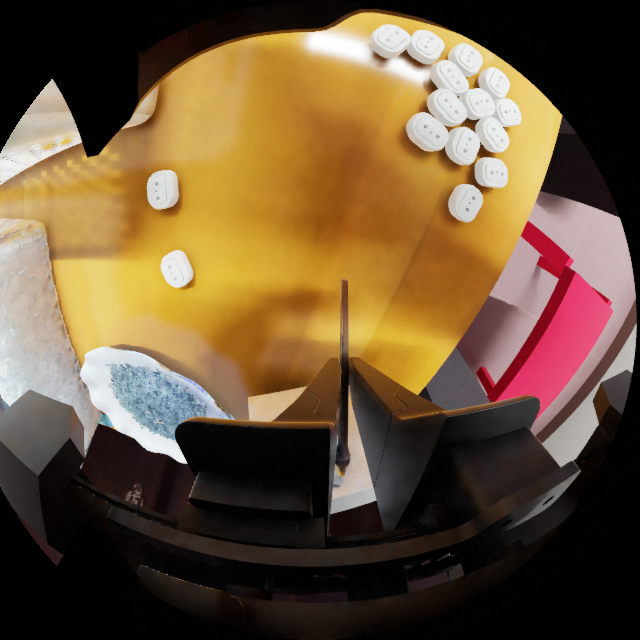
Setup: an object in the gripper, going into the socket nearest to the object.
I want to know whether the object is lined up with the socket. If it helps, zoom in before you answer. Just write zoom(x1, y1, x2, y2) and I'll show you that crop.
zoom(280, 410, 380, 510)
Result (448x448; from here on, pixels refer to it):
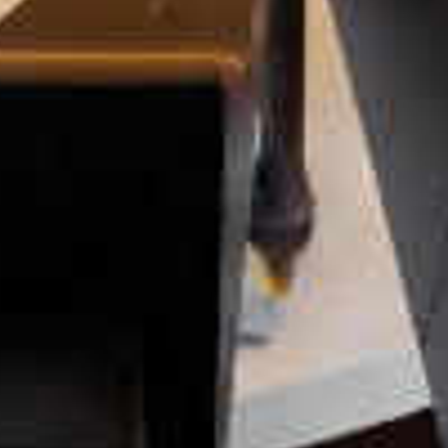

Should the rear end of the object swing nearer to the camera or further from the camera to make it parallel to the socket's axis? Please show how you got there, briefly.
If it were straight, the object would be seen about 22° from end-on
It's seen about 43° from end-on
Its rear end leans 43 - 22 = 21° further from the camera, so its leading end points nearer to the camera
Answer: nearer

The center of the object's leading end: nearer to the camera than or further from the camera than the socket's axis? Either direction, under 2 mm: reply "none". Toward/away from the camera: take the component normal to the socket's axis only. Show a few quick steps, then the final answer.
Leading end at (276, 286), socket at (248, 315)
Gap along the axis ≈ 2.9 mm
Pushed straight in, it lands at (276, 294)
Its miss has a component of 21.4 px further from the camera
Scale that way ≈ 6.77 px/mm
Offset = 21.4 / 6.77 = 3.2 mm
Answer: further

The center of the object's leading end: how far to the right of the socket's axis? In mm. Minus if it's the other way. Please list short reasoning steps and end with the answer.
Leading end at (276, 286), socket at (248, 315)
Gap along the axis ≈ 2.9 mm
Pushed straight in, it lands at (276, 294)
Its miss has a component of 27.2 px to the right
Scale that way ≈ 7.74 px/mm
Offset = 27.2 / 7.74 = 3.5 mm
Answer: 3.5
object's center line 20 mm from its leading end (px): (280, 177)
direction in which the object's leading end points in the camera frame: [0.02, 0.98, 0.21]
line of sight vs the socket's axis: 20°
